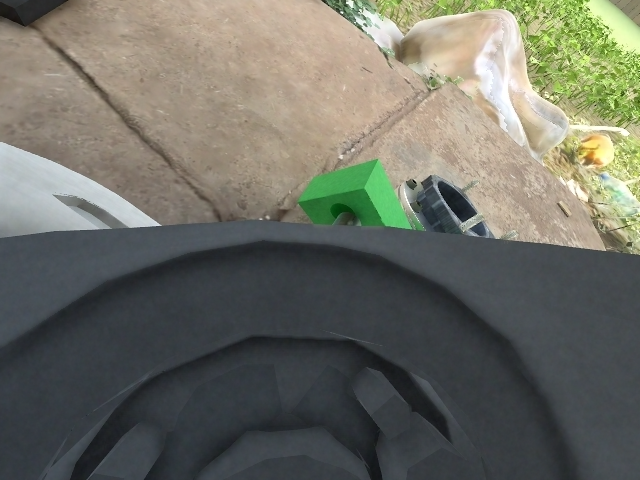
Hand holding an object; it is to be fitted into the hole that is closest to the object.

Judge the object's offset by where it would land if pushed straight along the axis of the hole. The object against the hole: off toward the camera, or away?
away
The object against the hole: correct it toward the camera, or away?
toward the camera
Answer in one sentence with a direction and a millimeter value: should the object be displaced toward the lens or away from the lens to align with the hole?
It should be displaced 2.7 mm toward the lens.
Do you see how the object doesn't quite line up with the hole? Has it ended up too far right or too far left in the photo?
It's ended up too far right.
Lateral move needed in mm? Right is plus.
-8.3 mm
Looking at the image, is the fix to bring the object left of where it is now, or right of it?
The fix is to bring it left.
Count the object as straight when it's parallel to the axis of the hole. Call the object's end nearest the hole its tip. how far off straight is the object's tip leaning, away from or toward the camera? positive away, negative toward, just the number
+8°
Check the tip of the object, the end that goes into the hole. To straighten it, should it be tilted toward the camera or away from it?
Toward the camera
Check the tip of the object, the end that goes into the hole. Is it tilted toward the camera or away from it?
Away from it
